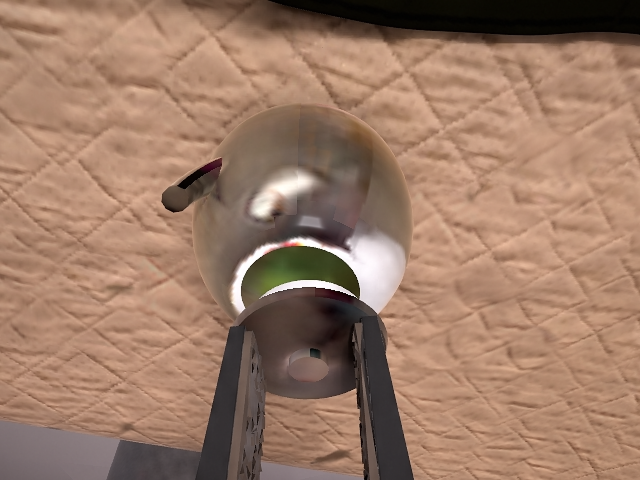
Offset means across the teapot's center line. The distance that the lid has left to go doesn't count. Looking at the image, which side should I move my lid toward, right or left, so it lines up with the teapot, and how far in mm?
Left, 3 mm

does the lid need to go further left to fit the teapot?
yes

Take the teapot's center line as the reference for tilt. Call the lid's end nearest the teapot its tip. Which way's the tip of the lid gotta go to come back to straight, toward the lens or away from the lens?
Away

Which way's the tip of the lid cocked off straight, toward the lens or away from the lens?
Toward

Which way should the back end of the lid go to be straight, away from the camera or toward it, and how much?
Toward the camera, 3 degrees.

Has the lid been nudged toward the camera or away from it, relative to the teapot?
Toward it
